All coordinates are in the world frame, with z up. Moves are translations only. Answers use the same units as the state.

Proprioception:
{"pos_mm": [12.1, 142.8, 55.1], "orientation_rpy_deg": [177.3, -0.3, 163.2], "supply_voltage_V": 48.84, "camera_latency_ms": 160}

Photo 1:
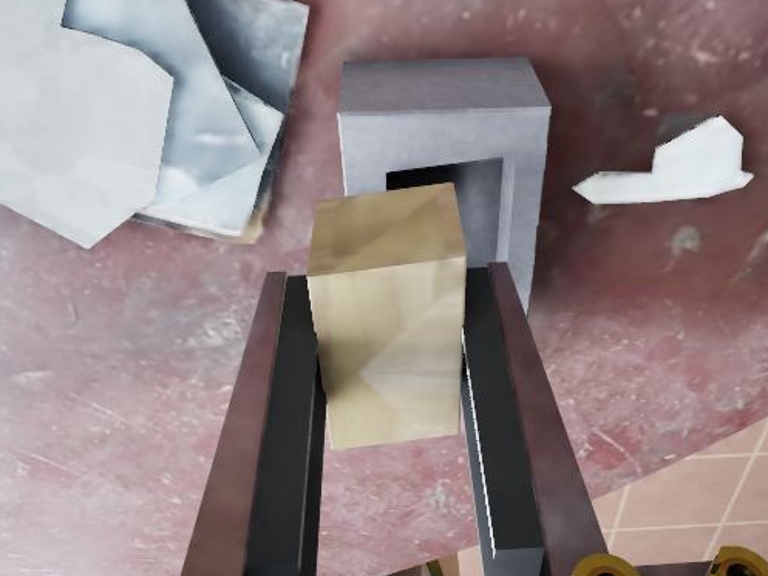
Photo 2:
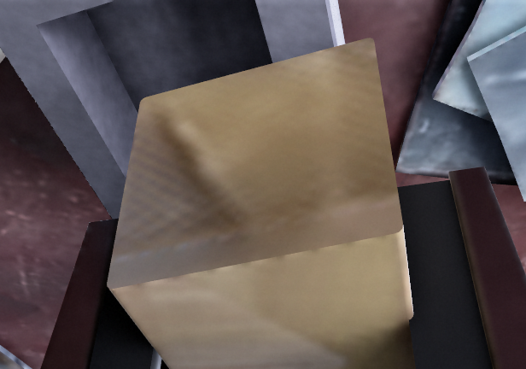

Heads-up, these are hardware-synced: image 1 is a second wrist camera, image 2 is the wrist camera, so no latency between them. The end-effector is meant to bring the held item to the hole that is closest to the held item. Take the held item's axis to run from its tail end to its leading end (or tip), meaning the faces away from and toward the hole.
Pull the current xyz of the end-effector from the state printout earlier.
[12.1, 142.8, 55.1]
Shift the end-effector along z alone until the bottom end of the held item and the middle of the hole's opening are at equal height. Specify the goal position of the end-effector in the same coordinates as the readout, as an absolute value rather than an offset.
[12.1, 142.8, 39.3]
